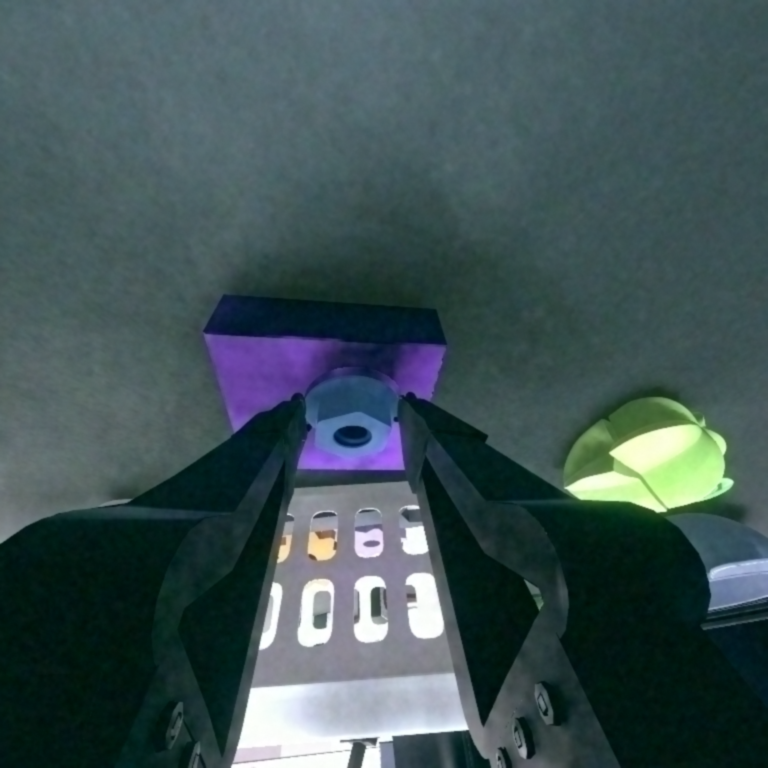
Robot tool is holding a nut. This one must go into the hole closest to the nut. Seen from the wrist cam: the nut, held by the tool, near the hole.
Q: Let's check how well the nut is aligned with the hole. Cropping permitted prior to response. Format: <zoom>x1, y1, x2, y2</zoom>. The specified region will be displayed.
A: <zoom>280, 320, 460, 500</zoom>
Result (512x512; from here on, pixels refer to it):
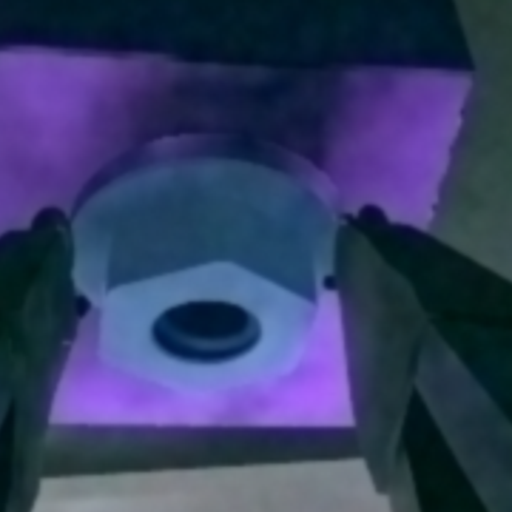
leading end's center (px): [206, 250]
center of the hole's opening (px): [210, 237]
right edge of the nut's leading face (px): [341, 250]
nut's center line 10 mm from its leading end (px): [206, 316]
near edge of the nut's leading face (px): [207, 154]
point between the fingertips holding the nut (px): [209, 258]
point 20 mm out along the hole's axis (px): [210, 356]
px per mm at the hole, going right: 7.2
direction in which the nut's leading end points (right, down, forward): [-0.06, -0.72, 0.69]

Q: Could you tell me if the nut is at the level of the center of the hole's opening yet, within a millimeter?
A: no
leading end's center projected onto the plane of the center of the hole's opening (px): [207, 191]

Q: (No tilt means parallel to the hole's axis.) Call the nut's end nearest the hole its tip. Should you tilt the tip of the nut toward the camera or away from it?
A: away

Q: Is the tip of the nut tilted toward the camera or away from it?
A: toward

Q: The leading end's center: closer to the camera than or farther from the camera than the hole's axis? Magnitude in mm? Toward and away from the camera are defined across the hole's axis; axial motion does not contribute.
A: closer, 8.9 mm

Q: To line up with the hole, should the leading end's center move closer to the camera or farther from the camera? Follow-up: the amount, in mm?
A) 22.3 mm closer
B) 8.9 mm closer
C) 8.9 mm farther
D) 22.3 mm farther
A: C

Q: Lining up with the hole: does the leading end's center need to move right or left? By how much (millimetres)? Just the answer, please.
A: right, 0.6 mm
